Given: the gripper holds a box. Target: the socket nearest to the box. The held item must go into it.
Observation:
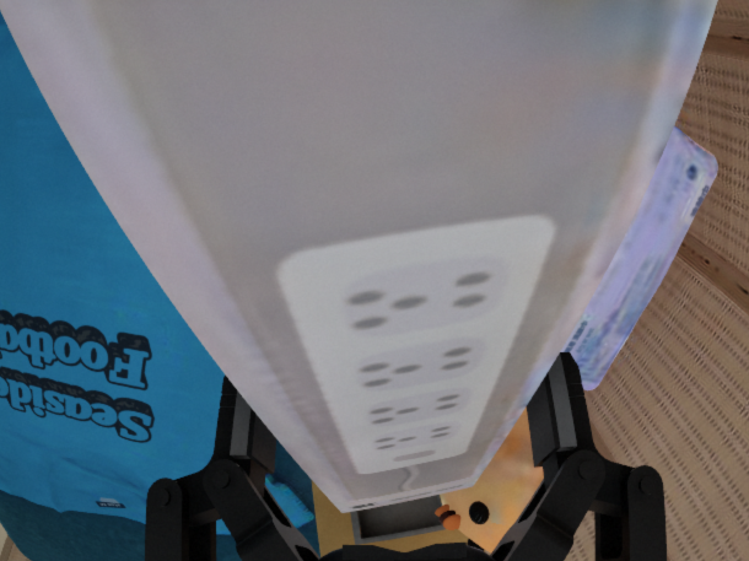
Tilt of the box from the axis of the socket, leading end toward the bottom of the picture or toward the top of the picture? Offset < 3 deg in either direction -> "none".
none
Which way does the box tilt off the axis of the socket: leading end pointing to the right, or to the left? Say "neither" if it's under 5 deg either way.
neither
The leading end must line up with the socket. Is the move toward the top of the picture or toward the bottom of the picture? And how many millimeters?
2.7 mm down
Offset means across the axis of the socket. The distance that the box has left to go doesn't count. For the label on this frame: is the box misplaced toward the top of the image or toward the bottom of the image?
Top
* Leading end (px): (397, 450)
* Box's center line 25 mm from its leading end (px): (397, 437)
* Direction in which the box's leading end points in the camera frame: [0.07, 0.49, 0.87]
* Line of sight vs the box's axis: 16.6 deg
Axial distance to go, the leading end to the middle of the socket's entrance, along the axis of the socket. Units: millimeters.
Can't tell exactly when looking along the axis: about 158 to 202 mm. A side view would help.
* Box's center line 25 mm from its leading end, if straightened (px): (397, 438)
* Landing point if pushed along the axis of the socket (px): (398, 496)
